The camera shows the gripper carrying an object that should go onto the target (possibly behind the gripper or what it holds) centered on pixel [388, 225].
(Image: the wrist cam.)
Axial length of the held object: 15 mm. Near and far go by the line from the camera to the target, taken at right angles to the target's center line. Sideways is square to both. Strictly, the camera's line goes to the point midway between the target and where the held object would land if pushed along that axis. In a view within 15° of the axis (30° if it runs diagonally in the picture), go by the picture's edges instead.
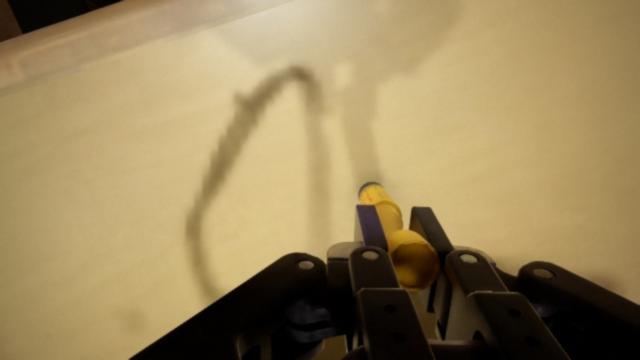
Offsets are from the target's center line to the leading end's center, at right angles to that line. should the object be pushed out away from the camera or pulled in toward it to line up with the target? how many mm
pulled in toward the camera, 2 mm

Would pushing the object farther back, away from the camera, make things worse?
Yes

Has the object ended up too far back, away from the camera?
Yes

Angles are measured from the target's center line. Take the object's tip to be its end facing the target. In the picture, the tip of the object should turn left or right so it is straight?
right
